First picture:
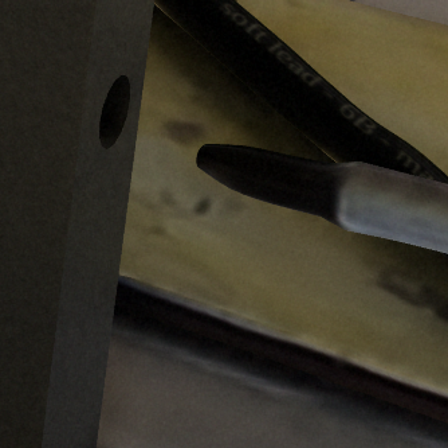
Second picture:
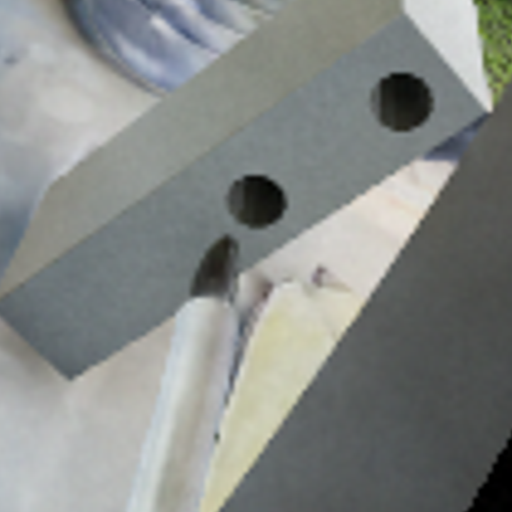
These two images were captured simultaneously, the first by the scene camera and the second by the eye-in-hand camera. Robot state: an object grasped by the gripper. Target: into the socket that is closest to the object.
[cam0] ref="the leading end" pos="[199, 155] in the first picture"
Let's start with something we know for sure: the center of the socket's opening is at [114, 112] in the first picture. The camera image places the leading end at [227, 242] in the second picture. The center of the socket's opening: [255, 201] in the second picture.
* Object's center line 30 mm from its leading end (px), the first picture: [393, 209]
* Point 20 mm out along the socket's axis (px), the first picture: [241, 147]
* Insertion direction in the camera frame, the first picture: [-0.92, -0.26, 0.29]
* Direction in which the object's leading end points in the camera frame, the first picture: [-0.92, -0.26, 0.30]
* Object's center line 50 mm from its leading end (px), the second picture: [176, 439]
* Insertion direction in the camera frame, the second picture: [0.18, -0.45, 0.88]
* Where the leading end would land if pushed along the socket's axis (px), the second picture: [238, 197]
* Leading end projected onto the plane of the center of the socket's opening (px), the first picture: [106, 129]
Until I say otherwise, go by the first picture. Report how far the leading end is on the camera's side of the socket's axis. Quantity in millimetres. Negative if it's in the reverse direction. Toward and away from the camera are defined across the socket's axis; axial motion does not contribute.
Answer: 1.6
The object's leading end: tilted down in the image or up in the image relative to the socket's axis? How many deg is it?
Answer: 0°
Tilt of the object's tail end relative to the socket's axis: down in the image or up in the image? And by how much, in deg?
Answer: 0°
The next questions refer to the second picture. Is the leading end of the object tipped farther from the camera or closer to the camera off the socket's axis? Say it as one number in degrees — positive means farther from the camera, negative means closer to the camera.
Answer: 1
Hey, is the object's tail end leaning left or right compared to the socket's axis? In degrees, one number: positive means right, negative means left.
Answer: 0
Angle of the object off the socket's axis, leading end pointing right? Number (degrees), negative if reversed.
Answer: 0
